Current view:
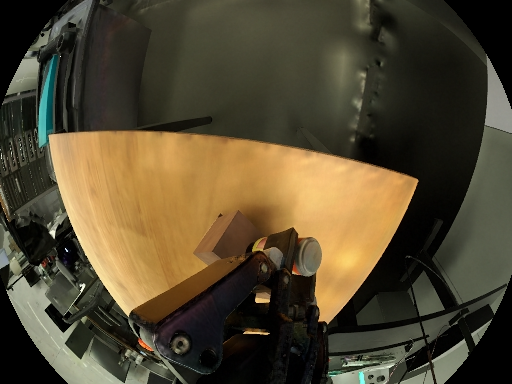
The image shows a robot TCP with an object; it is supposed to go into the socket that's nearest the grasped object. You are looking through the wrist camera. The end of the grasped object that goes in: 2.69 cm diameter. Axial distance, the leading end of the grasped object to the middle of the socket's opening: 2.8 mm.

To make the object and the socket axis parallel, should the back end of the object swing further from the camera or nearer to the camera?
Further
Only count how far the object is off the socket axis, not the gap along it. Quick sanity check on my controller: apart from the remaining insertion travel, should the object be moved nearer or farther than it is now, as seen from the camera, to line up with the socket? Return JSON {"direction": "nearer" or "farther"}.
{"direction": "nearer"}
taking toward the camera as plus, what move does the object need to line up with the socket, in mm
+4.2 mm
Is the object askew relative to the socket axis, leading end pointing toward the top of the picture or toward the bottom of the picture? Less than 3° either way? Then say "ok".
Up
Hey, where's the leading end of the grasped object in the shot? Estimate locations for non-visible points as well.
(263, 252)
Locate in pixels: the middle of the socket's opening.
(258, 257)
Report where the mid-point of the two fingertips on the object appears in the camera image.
(294, 248)
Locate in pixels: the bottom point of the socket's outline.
(259, 273)
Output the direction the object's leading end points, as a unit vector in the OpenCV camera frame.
[-0.62, 0.17, 0.76]
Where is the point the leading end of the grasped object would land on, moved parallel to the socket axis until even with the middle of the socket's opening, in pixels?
(261, 253)
